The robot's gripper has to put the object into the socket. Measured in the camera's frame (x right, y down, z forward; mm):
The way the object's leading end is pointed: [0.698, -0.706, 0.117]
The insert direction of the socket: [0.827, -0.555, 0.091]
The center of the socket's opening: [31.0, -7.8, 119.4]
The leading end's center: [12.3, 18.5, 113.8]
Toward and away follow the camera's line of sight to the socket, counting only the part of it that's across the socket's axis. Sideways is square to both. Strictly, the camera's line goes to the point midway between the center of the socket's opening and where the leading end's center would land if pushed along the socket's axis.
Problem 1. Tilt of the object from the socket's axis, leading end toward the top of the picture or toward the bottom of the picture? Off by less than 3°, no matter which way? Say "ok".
up

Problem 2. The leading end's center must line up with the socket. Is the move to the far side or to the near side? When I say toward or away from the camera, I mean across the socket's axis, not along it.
far side

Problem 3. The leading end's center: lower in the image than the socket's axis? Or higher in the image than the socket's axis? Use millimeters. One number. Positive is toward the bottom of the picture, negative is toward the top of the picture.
12
